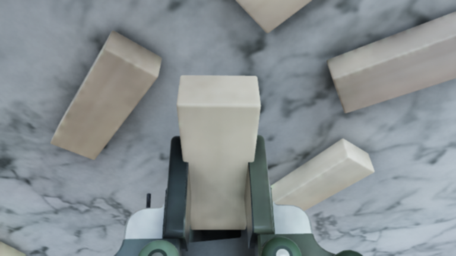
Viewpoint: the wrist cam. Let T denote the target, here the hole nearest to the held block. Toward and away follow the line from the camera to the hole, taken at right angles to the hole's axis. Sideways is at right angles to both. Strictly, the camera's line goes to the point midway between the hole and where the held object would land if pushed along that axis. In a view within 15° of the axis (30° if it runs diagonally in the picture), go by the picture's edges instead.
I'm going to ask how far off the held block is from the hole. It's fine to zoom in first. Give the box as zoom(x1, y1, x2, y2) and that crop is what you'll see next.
zoom(60, 56, 260, 256)
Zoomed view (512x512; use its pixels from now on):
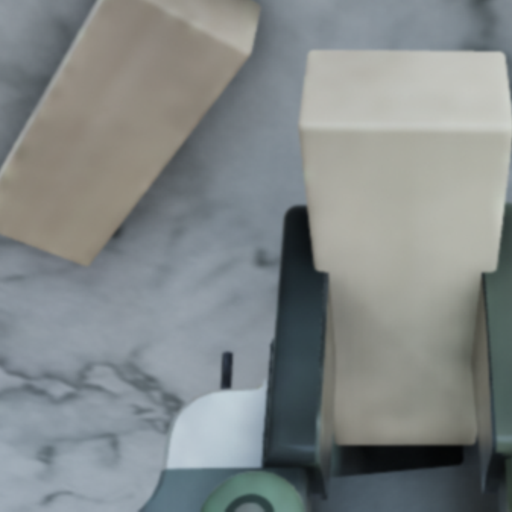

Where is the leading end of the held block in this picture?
(405, 409)

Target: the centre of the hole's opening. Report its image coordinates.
(395, 431)

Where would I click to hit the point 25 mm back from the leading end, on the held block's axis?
(405, 329)

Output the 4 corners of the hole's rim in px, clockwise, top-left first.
(332, 401), (461, 387), (463, 464), (325, 478)

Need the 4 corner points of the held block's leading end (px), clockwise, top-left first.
(339, 374), (471, 374), (475, 446), (334, 447)

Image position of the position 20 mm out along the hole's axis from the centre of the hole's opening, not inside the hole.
(365, 378)

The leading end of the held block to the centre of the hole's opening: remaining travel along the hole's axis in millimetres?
6.9 mm

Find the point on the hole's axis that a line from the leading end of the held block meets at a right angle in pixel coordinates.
(385, 414)

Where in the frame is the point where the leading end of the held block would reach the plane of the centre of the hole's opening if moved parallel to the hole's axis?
(414, 427)

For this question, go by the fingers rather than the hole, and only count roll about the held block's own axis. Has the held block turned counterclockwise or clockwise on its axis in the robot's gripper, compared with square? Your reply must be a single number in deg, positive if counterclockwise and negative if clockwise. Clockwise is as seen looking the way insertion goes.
-1.1

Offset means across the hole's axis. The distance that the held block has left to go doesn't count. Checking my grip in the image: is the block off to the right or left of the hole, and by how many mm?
Right, 3.5 mm

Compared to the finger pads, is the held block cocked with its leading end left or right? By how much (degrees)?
0.5° right

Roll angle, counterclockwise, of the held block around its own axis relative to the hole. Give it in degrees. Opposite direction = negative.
1.1

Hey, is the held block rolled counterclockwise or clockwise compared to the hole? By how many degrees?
1.1° counterclockwise
